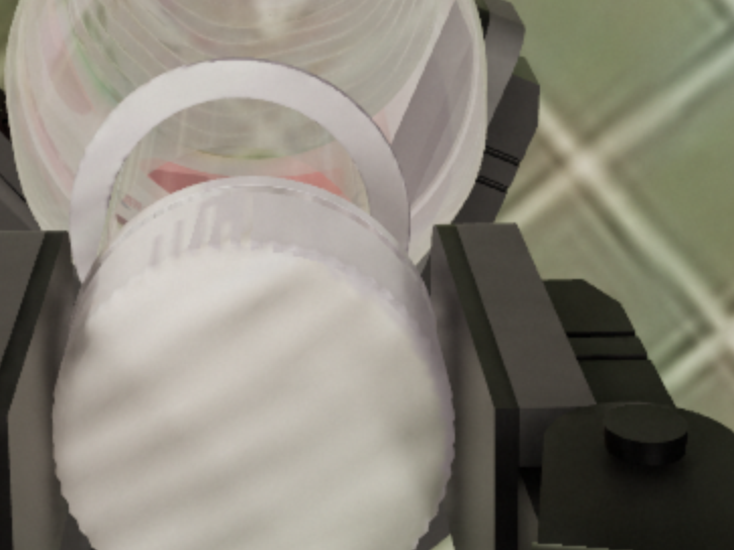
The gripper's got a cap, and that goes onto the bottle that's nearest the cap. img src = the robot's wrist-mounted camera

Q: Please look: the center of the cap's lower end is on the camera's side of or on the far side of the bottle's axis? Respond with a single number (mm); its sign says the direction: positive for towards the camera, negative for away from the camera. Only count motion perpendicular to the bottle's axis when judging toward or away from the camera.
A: -2
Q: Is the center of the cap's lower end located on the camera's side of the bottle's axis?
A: no
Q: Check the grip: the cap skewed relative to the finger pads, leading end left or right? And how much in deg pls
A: right, 0.4°
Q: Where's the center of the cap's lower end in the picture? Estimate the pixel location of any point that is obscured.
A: (253, 353)
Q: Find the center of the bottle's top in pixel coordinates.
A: (239, 226)
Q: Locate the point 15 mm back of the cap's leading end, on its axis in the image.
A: (252, 435)
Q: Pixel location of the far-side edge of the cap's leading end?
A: (248, 525)
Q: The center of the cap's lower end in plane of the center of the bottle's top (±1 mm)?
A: no
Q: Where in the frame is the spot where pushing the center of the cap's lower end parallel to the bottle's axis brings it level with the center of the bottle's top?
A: (255, 250)
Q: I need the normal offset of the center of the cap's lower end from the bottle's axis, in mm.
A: 3 mm
